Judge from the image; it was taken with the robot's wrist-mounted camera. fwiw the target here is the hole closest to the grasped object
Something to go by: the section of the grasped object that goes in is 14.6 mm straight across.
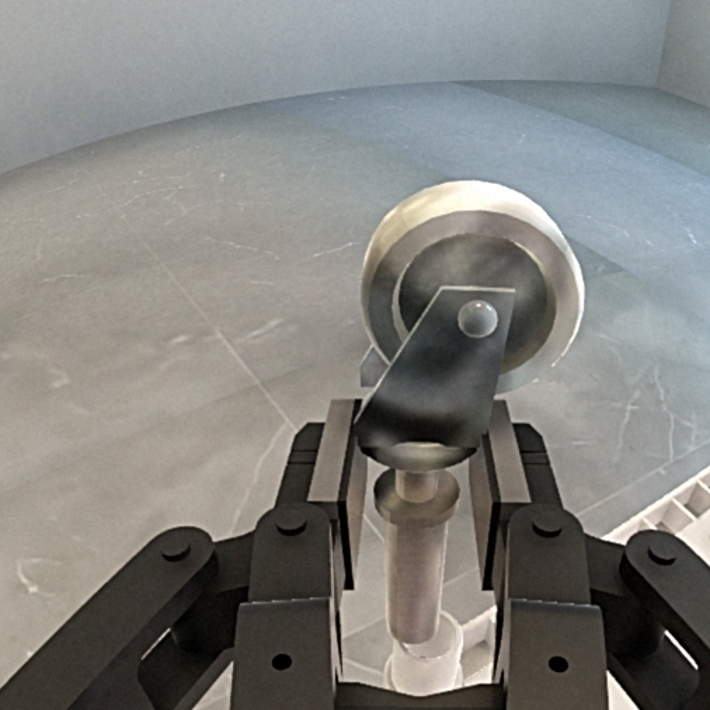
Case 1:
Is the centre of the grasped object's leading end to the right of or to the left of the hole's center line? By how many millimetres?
left, 5 mm

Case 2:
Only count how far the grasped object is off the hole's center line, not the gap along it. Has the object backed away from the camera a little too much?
No

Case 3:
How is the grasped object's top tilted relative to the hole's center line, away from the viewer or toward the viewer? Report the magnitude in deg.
away, 4°

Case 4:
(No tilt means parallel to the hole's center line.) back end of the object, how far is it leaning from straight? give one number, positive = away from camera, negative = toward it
+4°

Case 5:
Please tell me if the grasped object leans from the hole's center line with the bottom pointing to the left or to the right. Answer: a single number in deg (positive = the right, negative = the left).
1

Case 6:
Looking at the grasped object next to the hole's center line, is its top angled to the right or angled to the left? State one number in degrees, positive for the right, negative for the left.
-1
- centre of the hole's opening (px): (429, 634)
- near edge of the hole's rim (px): (426, 657)
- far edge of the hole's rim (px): (431, 612)
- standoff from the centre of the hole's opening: 4 mm
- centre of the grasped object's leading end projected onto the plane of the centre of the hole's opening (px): (411, 634)
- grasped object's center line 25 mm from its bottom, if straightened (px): (417, 577)
